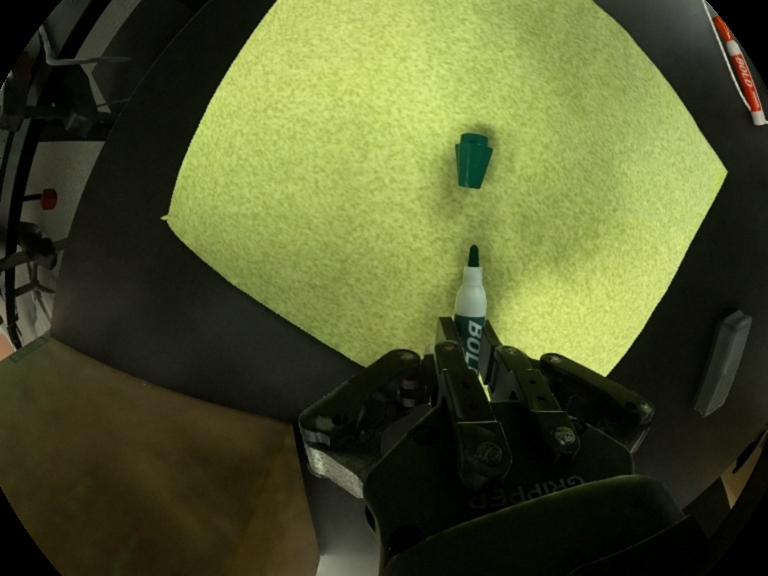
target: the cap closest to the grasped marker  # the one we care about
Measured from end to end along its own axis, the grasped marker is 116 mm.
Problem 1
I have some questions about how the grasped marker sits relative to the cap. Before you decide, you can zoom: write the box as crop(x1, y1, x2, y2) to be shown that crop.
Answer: crop(400, 140, 560, 300)
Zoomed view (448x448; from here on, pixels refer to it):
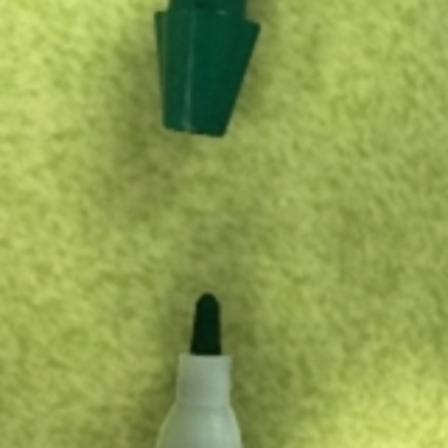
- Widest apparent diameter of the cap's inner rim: 57 px
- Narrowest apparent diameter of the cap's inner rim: 2 px
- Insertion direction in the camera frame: [0.10, -0.94, -0.33]
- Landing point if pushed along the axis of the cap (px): (231, 137)
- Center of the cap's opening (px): (193, 132)
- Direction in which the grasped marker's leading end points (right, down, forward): [0.03, -0.99, -0.11]
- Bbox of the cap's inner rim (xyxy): [165, 127, 221, 137]
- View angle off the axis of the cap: 88°

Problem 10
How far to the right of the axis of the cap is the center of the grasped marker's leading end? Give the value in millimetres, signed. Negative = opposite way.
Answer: 7

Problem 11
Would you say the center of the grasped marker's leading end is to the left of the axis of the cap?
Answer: No
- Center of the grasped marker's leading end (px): (208, 292)

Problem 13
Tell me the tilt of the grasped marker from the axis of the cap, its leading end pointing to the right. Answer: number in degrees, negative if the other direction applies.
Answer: -7
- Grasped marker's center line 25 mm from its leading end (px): (201, 423)
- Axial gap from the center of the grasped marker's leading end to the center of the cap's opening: 30 mm
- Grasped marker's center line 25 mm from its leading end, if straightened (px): (185, 416)
